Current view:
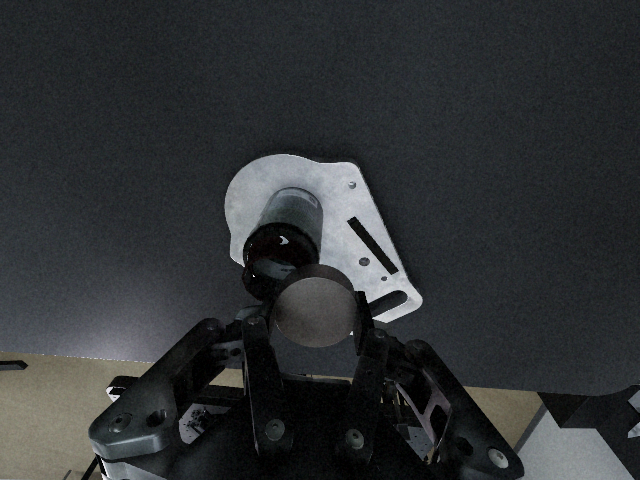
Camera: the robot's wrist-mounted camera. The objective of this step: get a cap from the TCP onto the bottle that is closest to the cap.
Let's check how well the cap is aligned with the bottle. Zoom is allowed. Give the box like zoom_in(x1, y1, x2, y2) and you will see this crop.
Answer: zoom_in(130, 120, 410, 400)
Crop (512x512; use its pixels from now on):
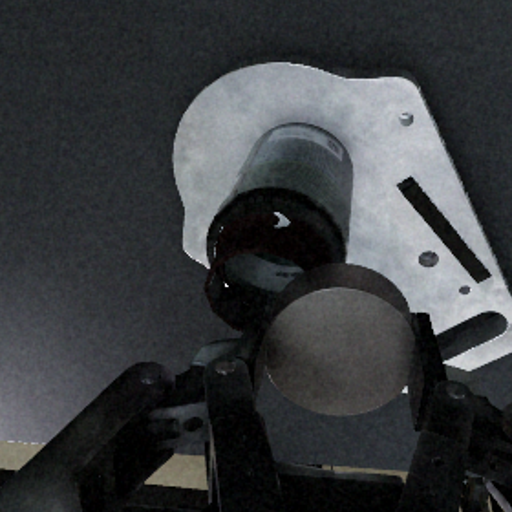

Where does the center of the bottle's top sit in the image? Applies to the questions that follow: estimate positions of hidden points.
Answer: [264, 296]

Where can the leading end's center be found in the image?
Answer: [341, 326]

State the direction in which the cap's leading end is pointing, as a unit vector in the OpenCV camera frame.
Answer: [0.00, -0.36, 0.93]

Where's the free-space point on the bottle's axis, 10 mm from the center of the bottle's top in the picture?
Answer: [258, 314]

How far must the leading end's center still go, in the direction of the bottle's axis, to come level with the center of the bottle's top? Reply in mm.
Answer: 9.5 mm

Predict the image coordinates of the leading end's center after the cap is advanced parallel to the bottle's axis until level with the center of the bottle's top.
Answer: [342, 309]

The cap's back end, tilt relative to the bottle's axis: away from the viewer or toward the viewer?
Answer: Toward

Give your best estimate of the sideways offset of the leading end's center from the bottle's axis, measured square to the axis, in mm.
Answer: 31.9 mm
